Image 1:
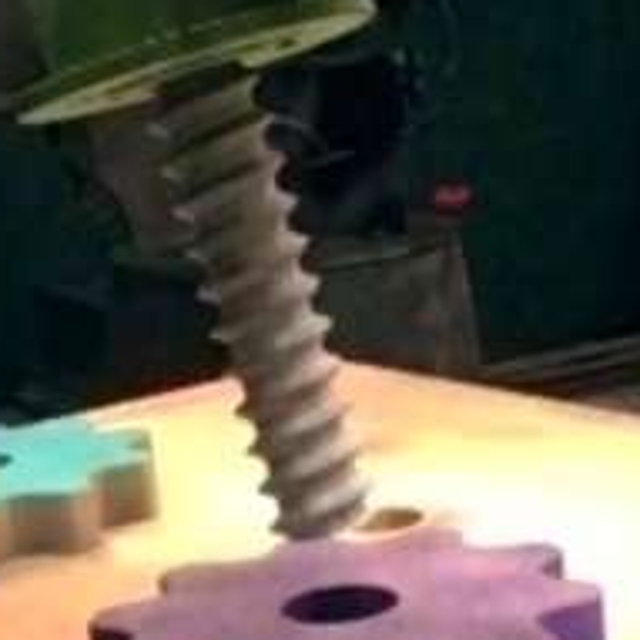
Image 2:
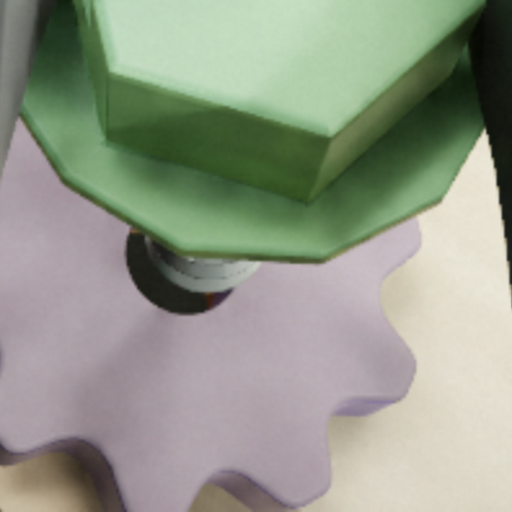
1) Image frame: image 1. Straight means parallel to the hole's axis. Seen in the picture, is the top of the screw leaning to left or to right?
left

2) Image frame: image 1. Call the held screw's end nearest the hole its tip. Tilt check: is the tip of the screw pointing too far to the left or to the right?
right

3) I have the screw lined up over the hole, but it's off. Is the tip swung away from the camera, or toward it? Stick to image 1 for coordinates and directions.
Toward the camera.

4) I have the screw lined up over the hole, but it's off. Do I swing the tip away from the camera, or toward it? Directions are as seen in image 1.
Away from the camera.
